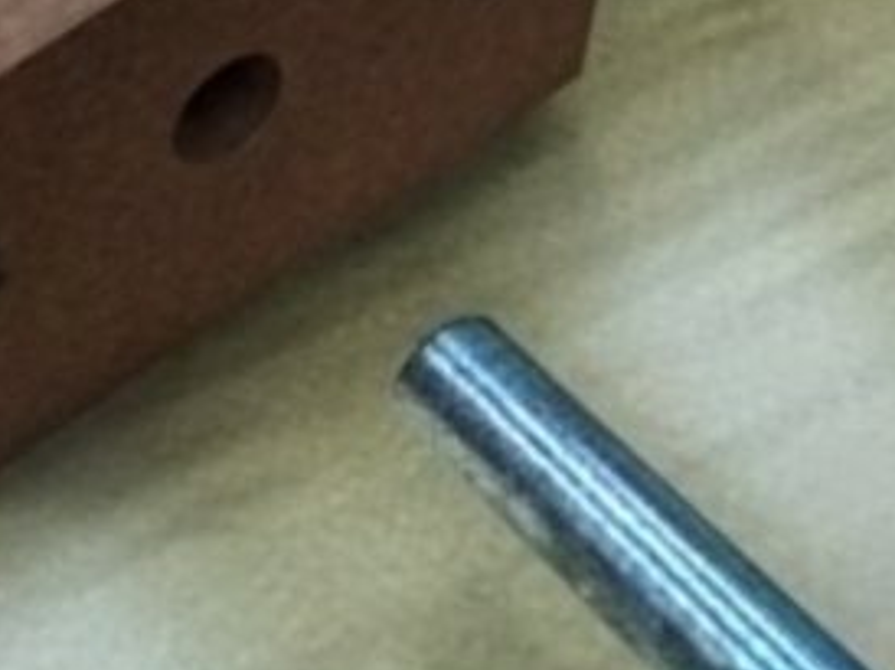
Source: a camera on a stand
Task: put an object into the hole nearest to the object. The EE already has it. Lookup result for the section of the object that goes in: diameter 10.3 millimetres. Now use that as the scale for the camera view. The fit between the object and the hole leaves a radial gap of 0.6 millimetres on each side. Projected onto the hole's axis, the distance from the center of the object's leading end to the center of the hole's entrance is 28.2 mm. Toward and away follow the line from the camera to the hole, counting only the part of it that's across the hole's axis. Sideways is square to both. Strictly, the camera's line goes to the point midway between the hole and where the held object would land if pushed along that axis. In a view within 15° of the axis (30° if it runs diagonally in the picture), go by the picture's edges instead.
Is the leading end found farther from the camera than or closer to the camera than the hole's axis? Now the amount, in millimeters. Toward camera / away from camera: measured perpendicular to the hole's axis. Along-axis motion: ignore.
3 mm farther
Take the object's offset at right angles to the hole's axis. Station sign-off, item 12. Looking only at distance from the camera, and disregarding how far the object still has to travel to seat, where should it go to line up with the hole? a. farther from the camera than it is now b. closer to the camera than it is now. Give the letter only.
b
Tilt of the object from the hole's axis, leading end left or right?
Left
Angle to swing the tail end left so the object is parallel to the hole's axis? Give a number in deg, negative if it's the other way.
3
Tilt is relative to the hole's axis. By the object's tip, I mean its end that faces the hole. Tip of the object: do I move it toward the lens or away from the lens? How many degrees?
Toward the lens, 4°
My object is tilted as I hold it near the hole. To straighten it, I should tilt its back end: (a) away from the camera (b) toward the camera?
a
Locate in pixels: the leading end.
[438, 362]
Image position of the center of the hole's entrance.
[227, 110]
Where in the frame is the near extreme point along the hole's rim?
[202, 83]
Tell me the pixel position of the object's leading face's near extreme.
[419, 342]
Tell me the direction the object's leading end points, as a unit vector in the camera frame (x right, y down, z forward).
[-0.57, -0.68, 0.47]
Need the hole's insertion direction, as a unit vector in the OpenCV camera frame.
[-0.57, -0.72, 0.39]
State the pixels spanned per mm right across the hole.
12.2
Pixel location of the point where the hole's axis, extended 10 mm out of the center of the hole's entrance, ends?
[300, 187]
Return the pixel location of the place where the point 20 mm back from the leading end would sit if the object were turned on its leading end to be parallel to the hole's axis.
[613, 549]
